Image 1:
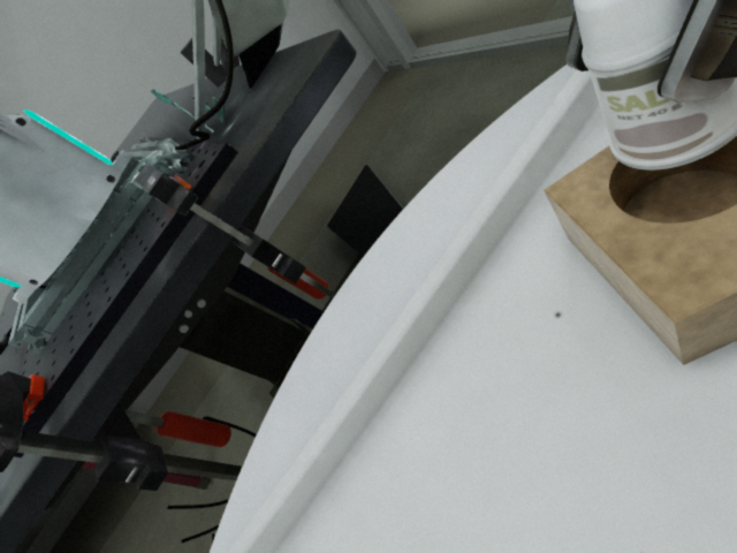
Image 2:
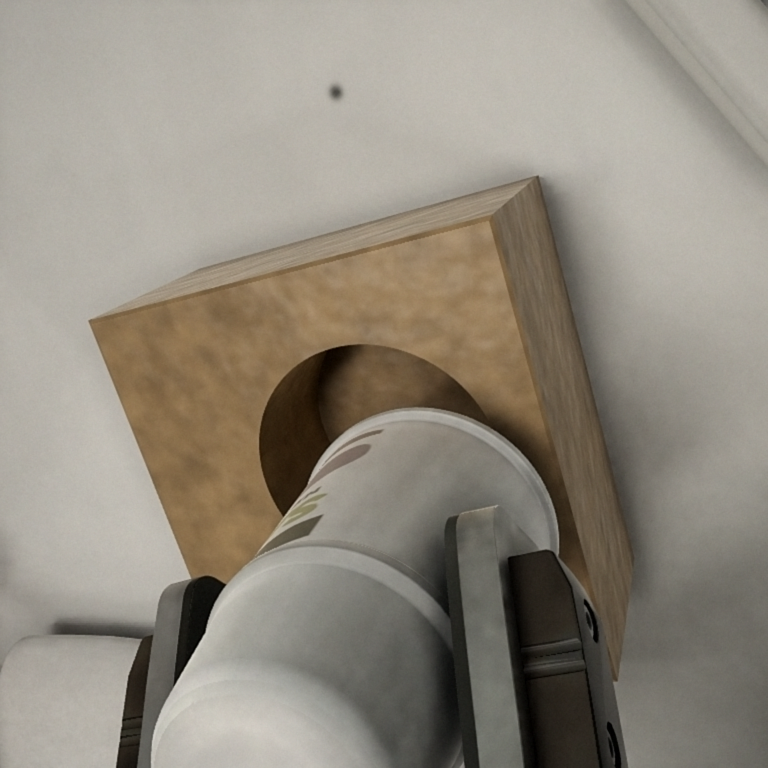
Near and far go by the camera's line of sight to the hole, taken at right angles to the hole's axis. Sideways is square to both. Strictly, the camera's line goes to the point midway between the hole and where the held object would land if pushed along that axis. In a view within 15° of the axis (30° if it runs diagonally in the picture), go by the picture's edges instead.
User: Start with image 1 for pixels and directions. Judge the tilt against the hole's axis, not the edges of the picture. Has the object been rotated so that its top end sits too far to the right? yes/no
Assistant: no
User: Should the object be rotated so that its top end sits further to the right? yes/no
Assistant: yes
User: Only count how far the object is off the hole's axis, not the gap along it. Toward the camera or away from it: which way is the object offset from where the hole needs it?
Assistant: Away
